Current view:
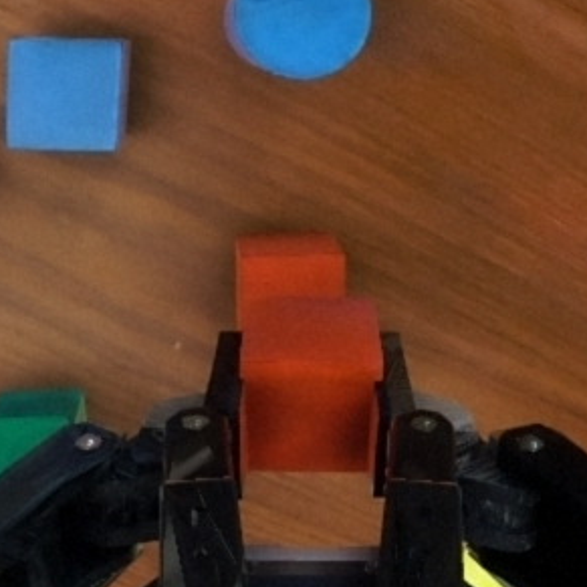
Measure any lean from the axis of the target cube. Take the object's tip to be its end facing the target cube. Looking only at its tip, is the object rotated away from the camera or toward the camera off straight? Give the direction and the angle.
Toward the camera, 6°

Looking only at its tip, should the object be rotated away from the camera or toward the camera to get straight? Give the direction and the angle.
Away from the camera, 6°

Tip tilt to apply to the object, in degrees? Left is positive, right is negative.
+10°

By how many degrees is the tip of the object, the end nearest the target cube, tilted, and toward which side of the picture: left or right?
10° to the right

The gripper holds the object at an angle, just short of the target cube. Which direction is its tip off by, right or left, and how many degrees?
Right, 10 degrees
